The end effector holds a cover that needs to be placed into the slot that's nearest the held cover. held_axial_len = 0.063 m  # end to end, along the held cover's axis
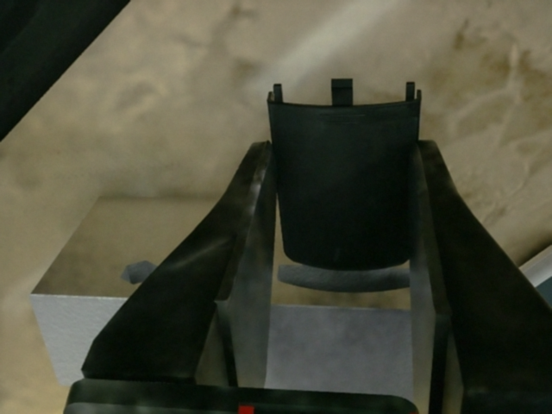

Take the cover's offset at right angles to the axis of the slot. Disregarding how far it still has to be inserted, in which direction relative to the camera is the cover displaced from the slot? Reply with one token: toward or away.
away

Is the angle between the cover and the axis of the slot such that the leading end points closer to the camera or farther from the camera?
farther
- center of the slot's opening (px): [346, 279]
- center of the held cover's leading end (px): [347, 264]
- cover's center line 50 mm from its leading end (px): [343, 121]
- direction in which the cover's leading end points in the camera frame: [0.09, 0.77, 0.63]
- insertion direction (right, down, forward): [0.07, 0.85, 0.53]
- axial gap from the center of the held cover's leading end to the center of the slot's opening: 5 mm
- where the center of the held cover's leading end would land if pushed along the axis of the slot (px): [347, 276]
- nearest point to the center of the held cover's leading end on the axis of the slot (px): [345, 267]
